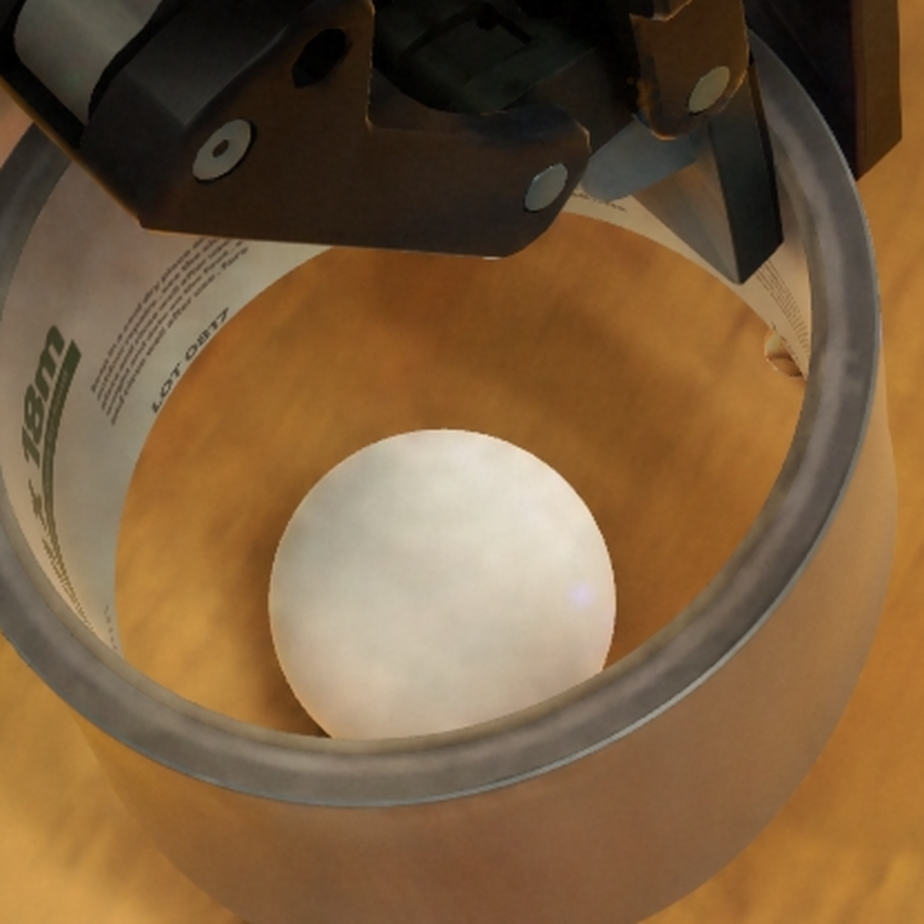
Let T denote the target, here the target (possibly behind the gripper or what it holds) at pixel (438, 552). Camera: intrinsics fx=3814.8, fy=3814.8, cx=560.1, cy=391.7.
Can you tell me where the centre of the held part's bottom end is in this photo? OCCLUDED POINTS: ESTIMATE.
(464, 541)

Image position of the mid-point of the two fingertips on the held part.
(744, 146)

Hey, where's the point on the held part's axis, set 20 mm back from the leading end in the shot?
(433, 462)

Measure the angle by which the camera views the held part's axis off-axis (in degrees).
25

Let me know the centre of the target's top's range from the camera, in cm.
42.1 cm

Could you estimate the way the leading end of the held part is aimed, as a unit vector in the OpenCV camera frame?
[0.14, 0.43, 0.89]

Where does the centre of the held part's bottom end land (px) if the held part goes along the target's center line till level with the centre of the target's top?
(468, 600)

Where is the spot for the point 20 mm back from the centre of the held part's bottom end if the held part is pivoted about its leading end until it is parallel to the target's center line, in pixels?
(461, 482)

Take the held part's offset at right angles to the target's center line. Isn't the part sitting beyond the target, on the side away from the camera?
No

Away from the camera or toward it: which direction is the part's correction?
Away from the camera.

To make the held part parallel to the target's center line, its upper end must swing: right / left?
Right

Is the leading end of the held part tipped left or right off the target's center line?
Right

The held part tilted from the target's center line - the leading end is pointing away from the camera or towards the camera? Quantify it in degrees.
7 degrees towards

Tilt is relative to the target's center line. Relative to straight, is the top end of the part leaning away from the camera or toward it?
It leans 7 degrees away from the camera.

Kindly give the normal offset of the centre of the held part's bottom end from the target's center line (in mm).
6.4
